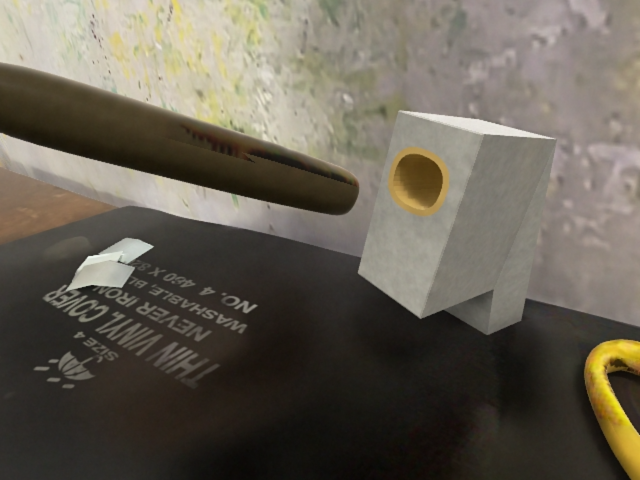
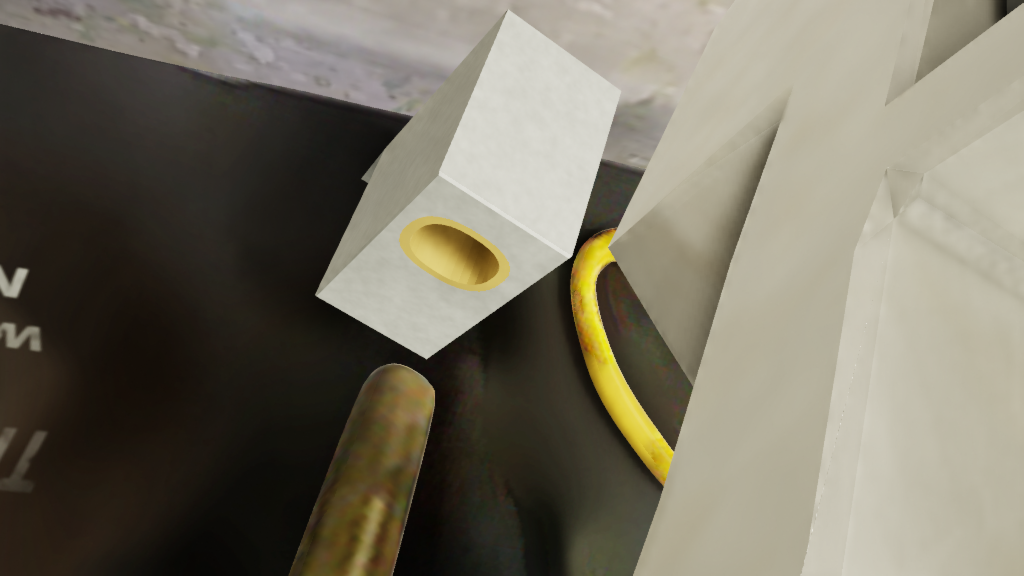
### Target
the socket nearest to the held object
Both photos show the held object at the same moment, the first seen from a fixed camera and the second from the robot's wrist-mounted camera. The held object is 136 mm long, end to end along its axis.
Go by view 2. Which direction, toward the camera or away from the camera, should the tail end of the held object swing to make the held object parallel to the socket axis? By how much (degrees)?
14° away

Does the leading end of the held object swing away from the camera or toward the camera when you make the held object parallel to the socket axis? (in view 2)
toward

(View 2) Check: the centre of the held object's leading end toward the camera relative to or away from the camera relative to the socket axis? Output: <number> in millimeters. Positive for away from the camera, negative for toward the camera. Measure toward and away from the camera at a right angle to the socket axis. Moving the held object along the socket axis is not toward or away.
1.9

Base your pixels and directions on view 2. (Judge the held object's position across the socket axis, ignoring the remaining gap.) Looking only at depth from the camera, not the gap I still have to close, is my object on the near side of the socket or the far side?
It's on the far side.

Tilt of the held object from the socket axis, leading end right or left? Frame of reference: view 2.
left
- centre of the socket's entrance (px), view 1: [416, 181]
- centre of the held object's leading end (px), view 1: [345, 193]
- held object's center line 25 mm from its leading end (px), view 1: [258, 169]
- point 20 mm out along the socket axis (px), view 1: [366, 184]
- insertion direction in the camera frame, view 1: [0.78, -0.13, 0.62]
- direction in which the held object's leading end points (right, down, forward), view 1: [0.73, 0.11, 0.68]
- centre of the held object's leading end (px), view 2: [402, 382]
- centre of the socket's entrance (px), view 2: [454, 255]
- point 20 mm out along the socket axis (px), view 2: [419, 345]
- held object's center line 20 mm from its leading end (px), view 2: [372, 476]
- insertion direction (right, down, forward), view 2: [0.26, -0.78, 0.57]
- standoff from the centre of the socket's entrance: 26.7 mm
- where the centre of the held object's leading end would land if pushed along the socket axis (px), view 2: [450, 260]
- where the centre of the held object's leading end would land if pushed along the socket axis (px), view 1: [415, 188]

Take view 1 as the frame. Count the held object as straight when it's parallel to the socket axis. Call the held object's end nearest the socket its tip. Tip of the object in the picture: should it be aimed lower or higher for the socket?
higher
